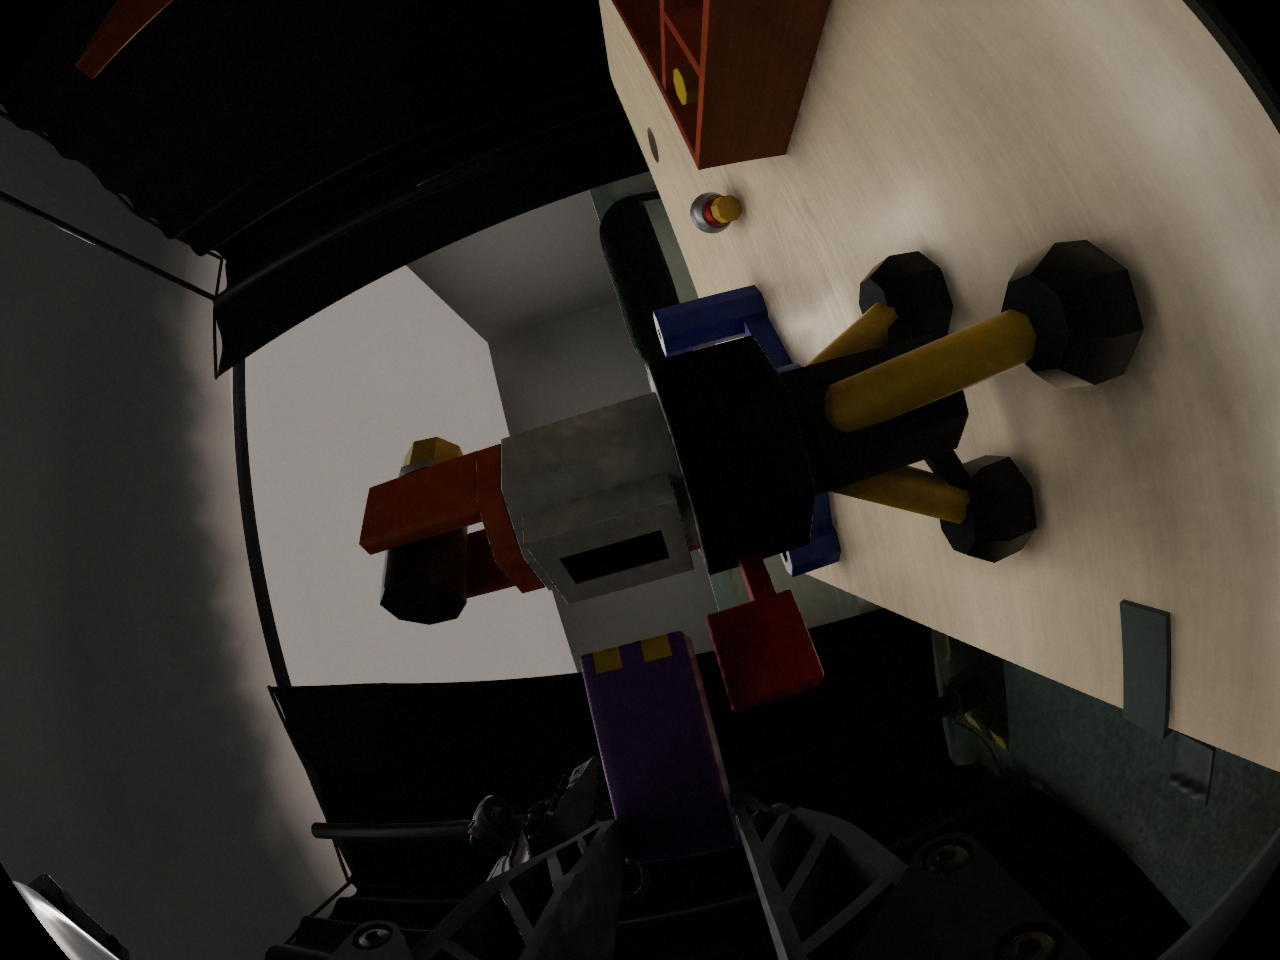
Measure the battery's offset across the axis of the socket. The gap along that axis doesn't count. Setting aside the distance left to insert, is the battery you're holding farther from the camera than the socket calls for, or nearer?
Farther
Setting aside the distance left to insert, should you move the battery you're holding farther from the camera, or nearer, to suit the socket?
Nearer
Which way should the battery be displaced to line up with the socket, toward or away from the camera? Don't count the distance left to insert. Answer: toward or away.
toward
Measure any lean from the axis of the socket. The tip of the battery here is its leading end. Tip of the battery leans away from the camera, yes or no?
No
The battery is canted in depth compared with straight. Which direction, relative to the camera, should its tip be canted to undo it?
Away from the camera
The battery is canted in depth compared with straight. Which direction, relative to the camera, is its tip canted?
Toward the camera
